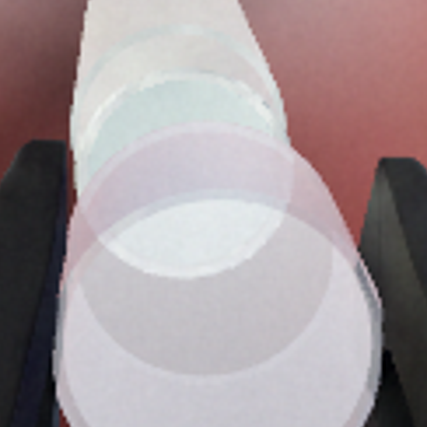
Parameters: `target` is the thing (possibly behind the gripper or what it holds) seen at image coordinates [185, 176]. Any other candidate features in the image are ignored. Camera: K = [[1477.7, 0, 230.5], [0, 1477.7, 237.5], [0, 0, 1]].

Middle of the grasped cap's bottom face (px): (205, 256)
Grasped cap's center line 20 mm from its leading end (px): (216, 333)
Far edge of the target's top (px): (201, 278)
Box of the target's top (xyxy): [75, 68, 294, 279]
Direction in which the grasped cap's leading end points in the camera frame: [-0.06, -0.28, 0.96]
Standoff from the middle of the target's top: 19.6 mm
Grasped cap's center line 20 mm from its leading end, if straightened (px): (219, 340)
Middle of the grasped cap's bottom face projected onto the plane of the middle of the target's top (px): (195, 194)
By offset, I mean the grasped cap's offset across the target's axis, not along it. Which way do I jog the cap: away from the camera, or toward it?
toward
